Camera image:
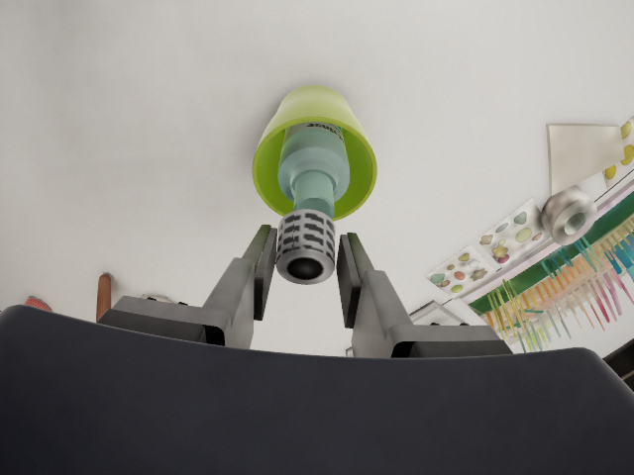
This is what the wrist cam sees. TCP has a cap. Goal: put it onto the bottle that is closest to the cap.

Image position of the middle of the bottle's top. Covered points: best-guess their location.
(314, 212)
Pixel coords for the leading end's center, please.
(307, 230)
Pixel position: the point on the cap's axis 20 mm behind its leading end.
(305, 263)
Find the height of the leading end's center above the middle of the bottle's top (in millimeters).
8 mm
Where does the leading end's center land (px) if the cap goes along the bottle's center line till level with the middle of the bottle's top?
(307, 219)
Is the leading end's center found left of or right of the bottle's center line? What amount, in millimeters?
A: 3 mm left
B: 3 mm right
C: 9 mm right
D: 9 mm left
A
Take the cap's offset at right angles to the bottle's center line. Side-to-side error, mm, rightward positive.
-3 mm
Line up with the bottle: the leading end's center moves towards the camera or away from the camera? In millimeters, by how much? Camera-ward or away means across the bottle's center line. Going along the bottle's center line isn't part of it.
towards, 5 mm
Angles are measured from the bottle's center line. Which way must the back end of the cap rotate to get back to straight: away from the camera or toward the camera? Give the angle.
Toward the camera, 4.5°
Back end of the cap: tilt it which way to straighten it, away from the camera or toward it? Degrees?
Toward the camera, 4.5°
